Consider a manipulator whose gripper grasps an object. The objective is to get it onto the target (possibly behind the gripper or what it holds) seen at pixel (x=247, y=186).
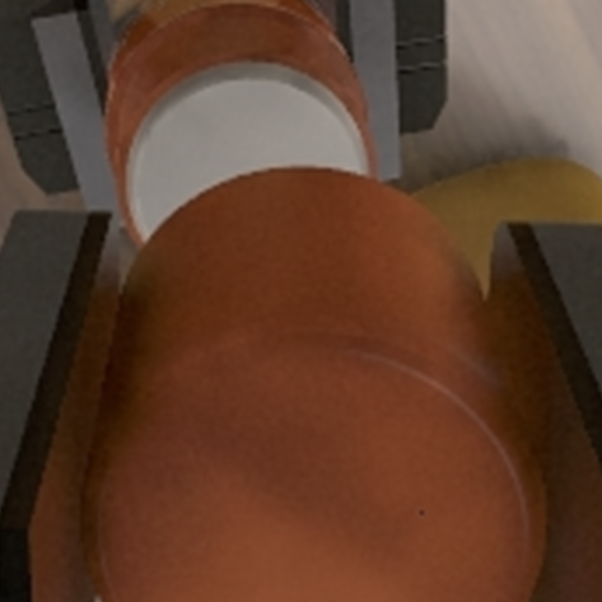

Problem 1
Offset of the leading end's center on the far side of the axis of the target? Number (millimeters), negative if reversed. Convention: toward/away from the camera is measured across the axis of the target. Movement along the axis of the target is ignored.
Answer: 2
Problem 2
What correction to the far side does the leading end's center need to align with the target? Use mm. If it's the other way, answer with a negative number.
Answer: -2
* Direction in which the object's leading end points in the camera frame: [0.04, -0.29, 0.96]
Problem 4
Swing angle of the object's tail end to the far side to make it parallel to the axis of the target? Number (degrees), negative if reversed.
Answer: -1
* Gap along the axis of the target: 29 mm
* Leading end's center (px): (300, 338)
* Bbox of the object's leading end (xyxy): [116, 165, 487, 498]
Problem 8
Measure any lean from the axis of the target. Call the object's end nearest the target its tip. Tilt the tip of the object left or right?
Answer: Left
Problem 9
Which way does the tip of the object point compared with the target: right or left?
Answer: Right
